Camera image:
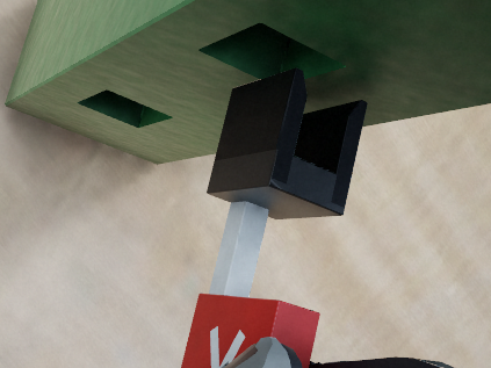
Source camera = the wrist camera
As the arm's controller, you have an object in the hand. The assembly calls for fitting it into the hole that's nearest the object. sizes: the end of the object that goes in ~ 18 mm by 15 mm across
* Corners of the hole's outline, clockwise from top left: (197, 49), (260, 22), (347, 66), (276, 87)
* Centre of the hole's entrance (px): (269, 58)
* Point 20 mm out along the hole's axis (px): (236, 179)
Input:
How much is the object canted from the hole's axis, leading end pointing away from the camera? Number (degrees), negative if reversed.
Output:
1
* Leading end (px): (298, 94)
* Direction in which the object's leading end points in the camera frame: [0.24, -0.96, 0.17]
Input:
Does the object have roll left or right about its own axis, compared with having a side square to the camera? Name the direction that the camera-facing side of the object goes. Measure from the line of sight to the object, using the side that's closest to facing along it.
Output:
Right
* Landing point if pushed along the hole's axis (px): (301, 83)
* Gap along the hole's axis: 2 mm
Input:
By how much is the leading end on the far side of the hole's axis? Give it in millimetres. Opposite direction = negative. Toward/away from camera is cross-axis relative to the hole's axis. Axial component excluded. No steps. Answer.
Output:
7
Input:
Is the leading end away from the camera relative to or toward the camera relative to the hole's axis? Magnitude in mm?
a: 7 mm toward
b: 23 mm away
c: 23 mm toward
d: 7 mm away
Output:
d
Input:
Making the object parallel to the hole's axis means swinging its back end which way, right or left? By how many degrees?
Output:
1° left
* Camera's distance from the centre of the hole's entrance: 12.8 cm
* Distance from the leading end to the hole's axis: 10 mm
